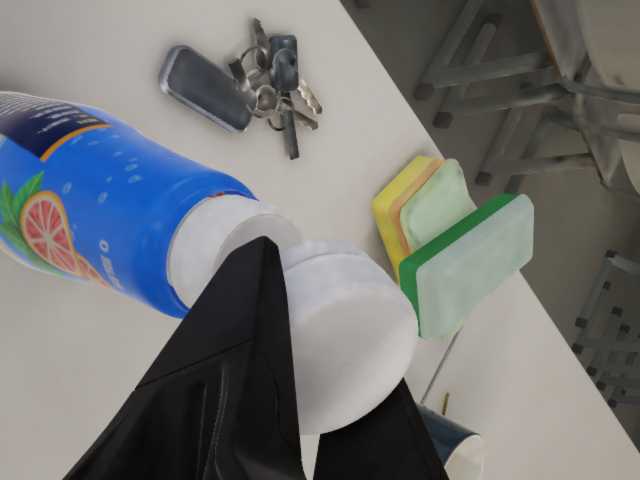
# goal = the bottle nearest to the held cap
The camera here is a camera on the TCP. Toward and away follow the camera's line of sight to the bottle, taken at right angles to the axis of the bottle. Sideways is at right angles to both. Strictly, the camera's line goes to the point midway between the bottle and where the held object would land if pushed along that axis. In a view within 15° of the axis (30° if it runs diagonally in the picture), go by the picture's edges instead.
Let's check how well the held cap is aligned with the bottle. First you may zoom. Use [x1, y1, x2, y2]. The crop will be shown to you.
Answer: [120, 130, 470, 480]
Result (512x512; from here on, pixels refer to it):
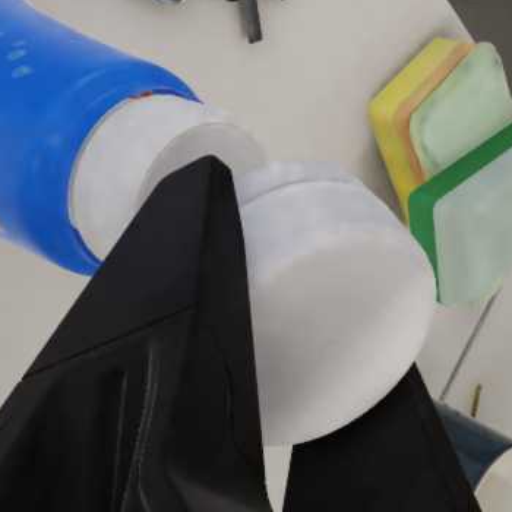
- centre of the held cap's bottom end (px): [266, 268]
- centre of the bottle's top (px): [206, 206]
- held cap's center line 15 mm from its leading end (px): [309, 325]
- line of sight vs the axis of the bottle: 42 degrees
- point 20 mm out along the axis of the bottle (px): [283, 239]
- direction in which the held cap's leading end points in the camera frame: [-0.44, -0.47, 0.76]
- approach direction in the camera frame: [-0.69, -0.23, 0.69]

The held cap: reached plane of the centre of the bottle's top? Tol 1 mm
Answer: no
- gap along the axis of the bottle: 19.9 mm
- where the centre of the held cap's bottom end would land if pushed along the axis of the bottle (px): [191, 232]
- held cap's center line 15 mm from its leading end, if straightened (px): [334, 299]

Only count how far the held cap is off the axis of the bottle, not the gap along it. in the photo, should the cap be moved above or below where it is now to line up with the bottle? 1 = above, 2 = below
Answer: 1

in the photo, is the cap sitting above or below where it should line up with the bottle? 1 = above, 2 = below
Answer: 2

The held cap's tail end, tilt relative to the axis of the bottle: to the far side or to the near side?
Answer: near side

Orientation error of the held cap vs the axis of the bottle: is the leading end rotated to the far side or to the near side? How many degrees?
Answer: 7 degrees to the far side

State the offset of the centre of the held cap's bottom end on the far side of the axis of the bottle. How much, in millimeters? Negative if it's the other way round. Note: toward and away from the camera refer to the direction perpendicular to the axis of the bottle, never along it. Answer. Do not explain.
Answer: -0.7

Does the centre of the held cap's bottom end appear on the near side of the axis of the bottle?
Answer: yes

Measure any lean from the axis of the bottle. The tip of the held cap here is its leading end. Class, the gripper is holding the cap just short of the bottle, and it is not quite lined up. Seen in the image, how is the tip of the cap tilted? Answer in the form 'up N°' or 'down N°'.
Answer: up 19°

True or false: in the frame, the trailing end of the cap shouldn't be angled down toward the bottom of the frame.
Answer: True
